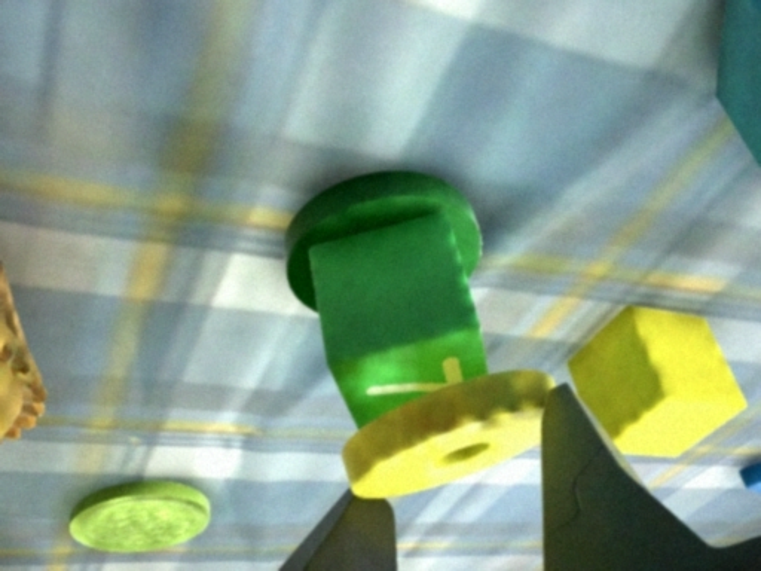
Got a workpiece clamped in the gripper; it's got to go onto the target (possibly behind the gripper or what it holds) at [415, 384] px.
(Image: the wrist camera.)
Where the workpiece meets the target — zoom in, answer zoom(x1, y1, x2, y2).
zoom(300, 200, 650, 550)
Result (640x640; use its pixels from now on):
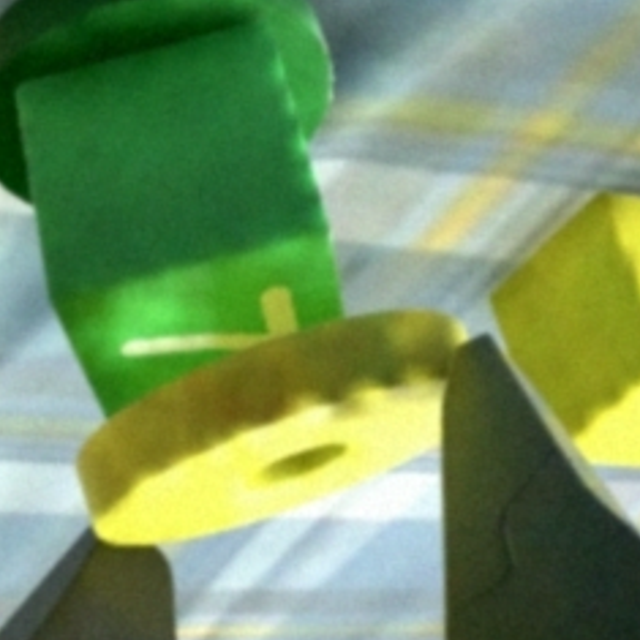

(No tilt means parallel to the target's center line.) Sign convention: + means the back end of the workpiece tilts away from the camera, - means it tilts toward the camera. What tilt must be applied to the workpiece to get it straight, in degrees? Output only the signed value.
-12

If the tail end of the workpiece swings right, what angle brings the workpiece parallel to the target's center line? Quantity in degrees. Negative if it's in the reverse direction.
-7

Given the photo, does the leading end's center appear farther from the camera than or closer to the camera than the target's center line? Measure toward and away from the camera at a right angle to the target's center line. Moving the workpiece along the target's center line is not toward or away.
farther

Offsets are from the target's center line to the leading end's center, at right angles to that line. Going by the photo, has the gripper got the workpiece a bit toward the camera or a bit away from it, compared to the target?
A bit away from the camera, 1.6 mm.

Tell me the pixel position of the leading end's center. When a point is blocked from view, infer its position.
(268, 399)

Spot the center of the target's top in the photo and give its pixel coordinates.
(211, 337)

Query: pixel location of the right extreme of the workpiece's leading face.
(461, 329)

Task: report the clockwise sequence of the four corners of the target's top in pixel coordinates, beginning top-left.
(45, 303), (332, 230), (356, 366), (107, 428)

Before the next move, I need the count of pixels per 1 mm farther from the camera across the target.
4.5

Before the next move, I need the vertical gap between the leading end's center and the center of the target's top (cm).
0.81

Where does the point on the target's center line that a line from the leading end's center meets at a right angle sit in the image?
(226, 402)

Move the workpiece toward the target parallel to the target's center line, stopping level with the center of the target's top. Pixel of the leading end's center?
(253, 334)

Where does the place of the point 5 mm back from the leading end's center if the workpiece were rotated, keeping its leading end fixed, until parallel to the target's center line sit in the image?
(279, 440)
